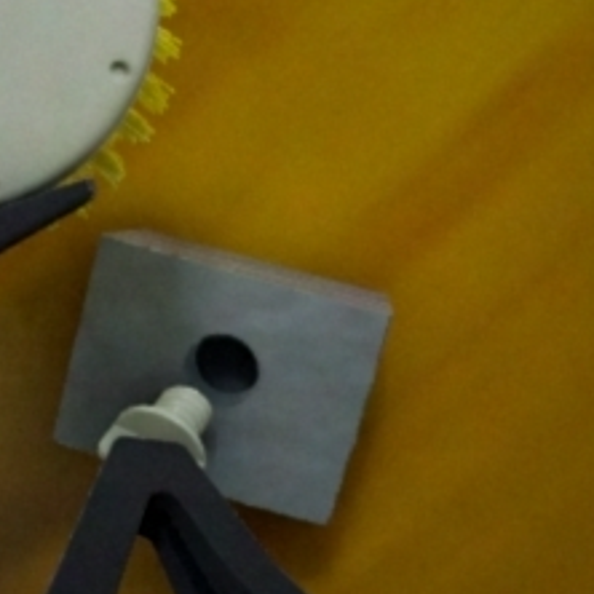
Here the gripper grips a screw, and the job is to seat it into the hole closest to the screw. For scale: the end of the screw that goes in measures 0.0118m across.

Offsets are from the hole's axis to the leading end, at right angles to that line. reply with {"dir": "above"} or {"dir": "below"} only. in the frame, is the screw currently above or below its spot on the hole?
{"dir": "below"}
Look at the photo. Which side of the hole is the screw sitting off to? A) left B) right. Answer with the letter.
A
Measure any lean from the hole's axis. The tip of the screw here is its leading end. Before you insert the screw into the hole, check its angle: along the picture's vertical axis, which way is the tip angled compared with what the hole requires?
Up
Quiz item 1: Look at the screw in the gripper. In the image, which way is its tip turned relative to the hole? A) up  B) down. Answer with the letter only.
A
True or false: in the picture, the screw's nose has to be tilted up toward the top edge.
False
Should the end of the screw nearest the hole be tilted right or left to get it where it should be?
left
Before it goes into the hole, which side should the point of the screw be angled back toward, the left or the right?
It should be angled back toward the left.
